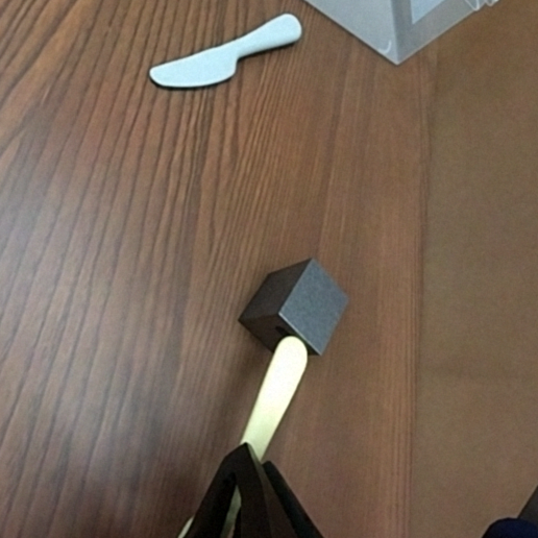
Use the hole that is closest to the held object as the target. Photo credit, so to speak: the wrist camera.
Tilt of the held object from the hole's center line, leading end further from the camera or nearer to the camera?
Further

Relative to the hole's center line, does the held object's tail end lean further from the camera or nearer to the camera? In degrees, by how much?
Nearer, 8°
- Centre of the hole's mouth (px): (288, 337)
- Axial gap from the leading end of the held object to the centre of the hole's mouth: 0 mm

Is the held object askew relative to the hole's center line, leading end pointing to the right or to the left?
Left
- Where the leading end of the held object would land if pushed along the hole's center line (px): (298, 340)
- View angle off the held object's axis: 57°
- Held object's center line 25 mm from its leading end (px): (283, 374)

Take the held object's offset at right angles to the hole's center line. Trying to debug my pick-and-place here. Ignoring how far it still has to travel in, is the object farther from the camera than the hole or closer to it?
Closer

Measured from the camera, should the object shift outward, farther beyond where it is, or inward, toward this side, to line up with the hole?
Outward
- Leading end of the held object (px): (298, 340)
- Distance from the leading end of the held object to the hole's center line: 7 mm
